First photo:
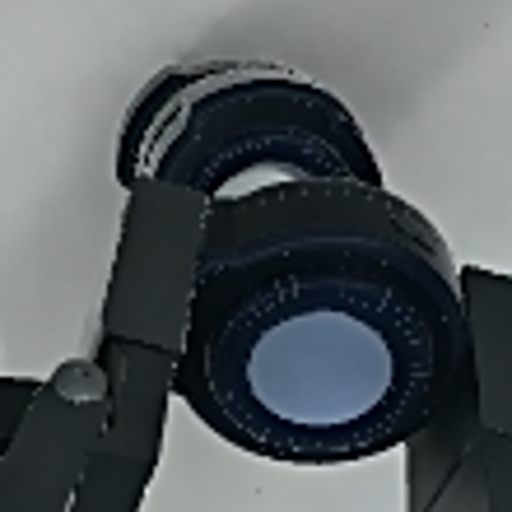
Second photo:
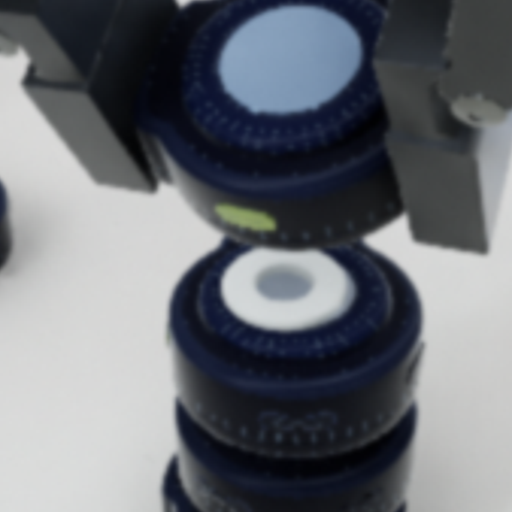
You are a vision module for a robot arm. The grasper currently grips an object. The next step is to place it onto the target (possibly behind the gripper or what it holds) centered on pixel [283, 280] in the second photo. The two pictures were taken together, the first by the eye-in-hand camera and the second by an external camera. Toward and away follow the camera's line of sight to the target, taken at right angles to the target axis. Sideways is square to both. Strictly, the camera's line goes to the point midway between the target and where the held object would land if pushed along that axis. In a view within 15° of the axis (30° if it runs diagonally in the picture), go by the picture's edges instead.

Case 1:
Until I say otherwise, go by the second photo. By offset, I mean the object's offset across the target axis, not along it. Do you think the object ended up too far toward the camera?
Yes
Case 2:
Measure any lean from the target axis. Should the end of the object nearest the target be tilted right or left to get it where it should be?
left
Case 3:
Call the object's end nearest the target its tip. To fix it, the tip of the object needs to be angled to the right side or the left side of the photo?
It needs to be angled to the left side.
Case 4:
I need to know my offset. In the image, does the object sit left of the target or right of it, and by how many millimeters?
Right of it, 2 mm
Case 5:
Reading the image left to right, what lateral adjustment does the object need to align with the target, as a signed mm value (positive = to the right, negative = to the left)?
-2 mm
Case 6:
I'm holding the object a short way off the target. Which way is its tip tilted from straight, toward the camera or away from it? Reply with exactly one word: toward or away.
away
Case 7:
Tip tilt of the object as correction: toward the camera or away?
As correction, the tip should be tilted 19° toward the camera.
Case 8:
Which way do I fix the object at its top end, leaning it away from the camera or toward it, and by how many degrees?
Away from the camera, 19°
